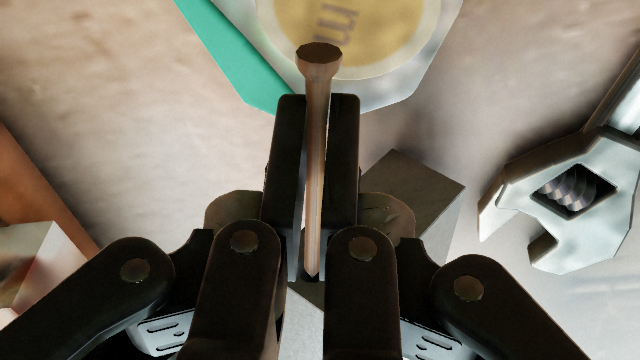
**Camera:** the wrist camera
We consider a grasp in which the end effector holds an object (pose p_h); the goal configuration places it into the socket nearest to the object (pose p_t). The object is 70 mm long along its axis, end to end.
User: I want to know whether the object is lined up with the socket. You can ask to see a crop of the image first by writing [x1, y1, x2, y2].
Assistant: [260, 170, 410, 320]
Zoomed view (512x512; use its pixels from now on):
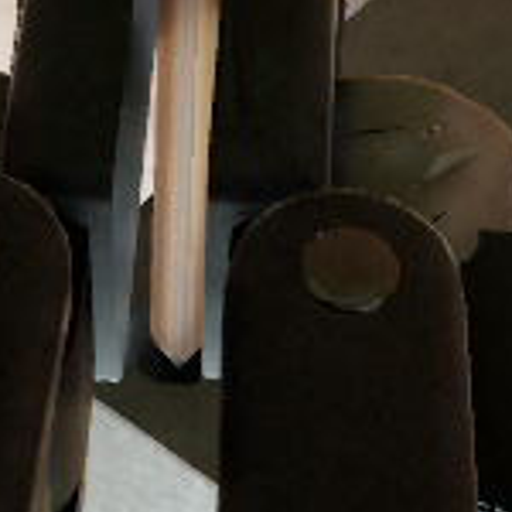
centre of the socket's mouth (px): (178, 339)
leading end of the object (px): (177, 367)
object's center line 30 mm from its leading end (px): (186, 95)
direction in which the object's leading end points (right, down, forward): [-0.03, 0.77, 0.63]
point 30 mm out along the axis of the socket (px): (184, 95)
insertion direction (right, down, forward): [-0.02, 0.71, 0.70]

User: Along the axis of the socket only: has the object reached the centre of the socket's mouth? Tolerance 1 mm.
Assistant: yes
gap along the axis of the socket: 1 mm
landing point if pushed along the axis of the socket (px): (177, 372)
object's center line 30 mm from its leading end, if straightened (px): (184, 122)

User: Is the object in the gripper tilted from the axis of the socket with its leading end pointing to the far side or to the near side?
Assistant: near side

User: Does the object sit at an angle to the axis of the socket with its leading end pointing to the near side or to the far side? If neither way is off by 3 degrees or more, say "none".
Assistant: near side

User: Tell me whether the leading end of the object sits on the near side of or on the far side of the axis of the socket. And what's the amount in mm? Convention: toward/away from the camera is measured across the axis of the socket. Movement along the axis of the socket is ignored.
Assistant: near side, 3 mm
